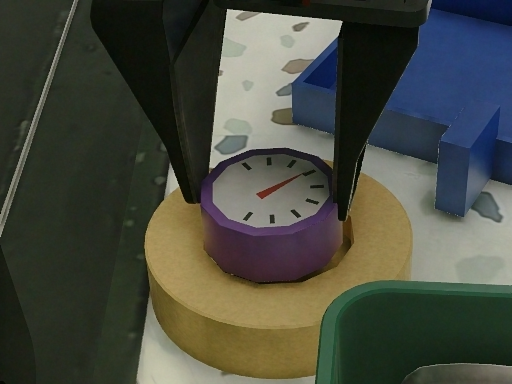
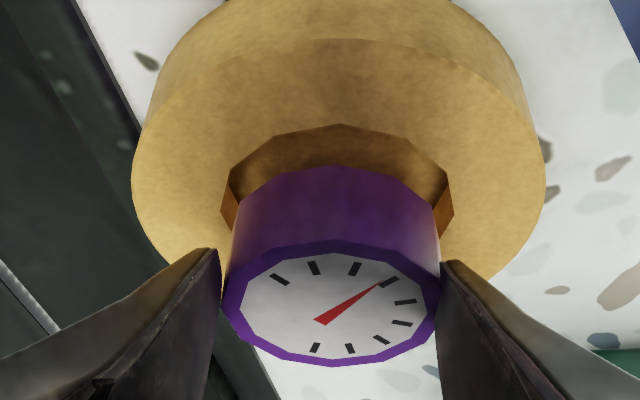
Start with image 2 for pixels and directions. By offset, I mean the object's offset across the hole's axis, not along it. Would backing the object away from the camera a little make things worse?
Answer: Yes
